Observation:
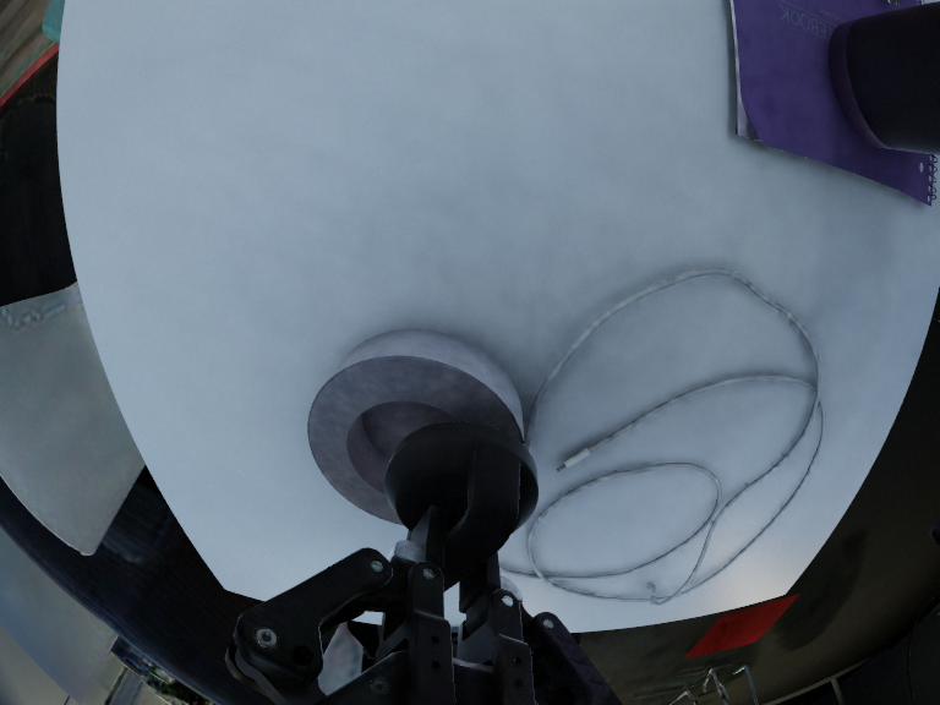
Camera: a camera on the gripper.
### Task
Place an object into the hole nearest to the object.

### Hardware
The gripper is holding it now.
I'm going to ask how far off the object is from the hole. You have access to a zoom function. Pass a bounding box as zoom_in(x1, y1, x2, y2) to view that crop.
zoom_in(210, 180, 670, 640)
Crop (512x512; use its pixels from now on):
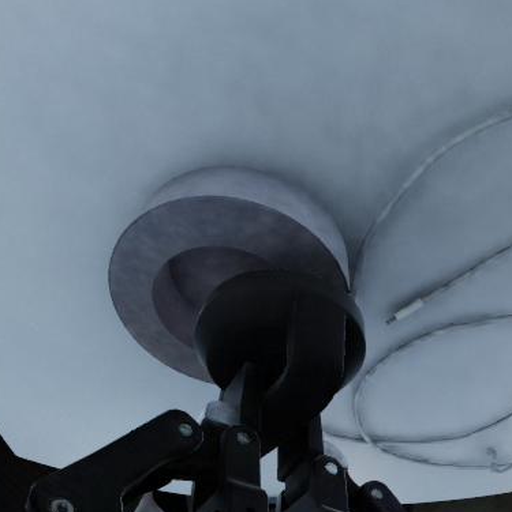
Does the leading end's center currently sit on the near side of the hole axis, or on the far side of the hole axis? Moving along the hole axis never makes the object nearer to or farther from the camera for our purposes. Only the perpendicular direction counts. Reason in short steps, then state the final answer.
Leading end at (281, 333), hole at (224, 308)
Gap along the axis ≈ 21.2 mm
Pushed straight in, it lands at (284, 304)
Its miss has a component of 16.2 px to the near side
Scale that way ≈ 1.48 px/mm
Offset = 16.2 / 1.48 = 10.9 mm
So: Near side
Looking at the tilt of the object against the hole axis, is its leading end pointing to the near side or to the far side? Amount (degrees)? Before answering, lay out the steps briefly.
Leading end at (281, 333)
50 mm back along its center line: (269, 420)
If it were straight, that would be at (270, 419)
The difference has a component of 1.2 px to the far side
At about 1.47 px/mm, that's 1.2 / 1.47 = 0.8 mm
Its tail end leans asin(0.8 / 50) = 1° that way, so its leading end points to the near side
So: Near side, 1 degree
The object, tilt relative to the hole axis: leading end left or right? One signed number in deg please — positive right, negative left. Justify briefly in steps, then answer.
Leading end at (281, 333)
50 mm back along its center line: (269, 420)
If it were straight, that would be at (270, 419)
The difference has a component of 0.8 px left
At about 2.62 px/mm, that's 0.8 / 2.62 = 0.3 mm
Its tail end leans asin(0.3 / 50) = 0° that way
So: 0
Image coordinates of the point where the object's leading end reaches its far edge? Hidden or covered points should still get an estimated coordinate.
(267, 383)
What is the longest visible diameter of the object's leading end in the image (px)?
165 px
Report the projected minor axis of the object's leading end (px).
116 px
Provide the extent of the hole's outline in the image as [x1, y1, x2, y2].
[152, 246, 299, 359]
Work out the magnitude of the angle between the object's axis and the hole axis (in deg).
1 degree
